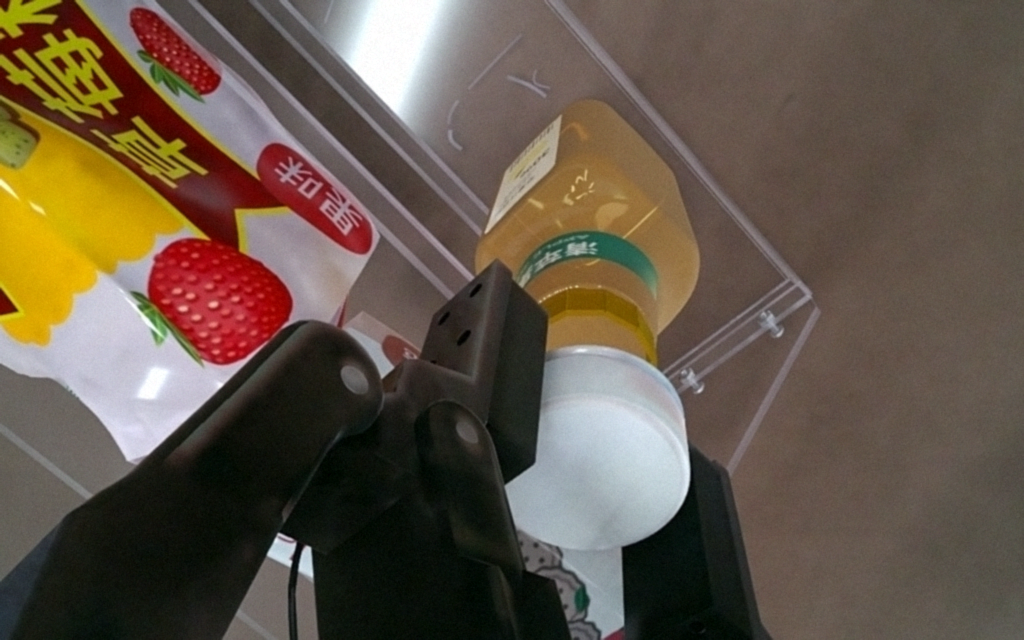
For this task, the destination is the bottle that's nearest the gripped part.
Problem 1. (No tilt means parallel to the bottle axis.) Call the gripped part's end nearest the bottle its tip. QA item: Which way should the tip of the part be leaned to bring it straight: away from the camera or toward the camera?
The tip should be leaned 6° away from the camera.
